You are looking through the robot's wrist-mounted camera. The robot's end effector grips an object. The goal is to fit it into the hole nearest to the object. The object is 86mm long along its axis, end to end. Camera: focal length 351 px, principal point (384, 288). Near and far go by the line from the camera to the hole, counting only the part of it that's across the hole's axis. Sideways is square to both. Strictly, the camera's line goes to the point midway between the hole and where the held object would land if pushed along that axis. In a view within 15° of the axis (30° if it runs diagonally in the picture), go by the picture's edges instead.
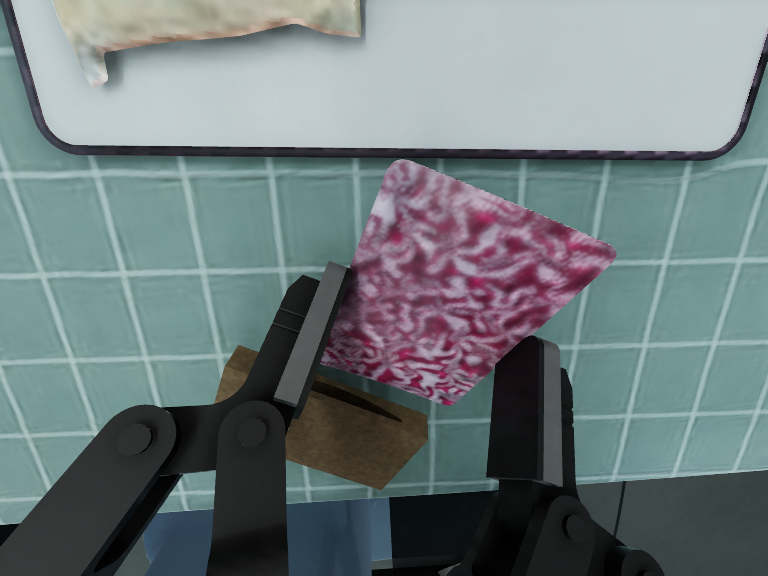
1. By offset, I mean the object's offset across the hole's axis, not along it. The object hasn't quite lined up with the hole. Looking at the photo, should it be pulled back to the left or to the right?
It should be pulled back to the left.

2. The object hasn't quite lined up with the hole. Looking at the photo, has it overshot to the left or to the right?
It has overshot to the right.

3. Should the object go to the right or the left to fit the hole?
It should go to the left.

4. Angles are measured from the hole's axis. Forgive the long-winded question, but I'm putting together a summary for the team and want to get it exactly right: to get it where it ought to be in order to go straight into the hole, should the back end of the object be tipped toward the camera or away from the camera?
Away

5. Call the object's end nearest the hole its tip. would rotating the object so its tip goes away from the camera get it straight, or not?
no

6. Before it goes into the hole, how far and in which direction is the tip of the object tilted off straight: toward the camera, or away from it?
12° away from the camera
